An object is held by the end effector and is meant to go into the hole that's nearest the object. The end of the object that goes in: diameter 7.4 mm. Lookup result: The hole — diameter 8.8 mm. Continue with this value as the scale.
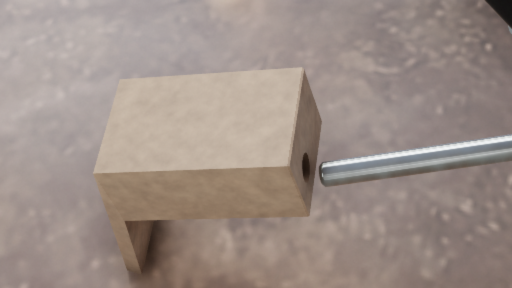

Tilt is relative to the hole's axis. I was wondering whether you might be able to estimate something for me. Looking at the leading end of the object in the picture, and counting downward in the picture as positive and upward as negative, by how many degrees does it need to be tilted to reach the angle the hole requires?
-6°

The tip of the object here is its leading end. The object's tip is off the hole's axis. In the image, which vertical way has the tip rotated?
Down

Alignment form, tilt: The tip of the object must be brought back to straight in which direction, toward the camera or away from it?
The tip must be brought back 5° away from the camera.

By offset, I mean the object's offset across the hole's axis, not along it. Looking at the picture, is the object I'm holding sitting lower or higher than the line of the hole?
lower

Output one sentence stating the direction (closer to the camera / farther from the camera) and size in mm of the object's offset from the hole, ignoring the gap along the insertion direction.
The object is 5 mm farther from the camera.

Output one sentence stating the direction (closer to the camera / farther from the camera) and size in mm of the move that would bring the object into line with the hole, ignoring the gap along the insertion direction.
Move it 5 mm closer to the camera.

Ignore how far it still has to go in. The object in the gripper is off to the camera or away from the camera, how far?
Away from the camera, 5 mm.
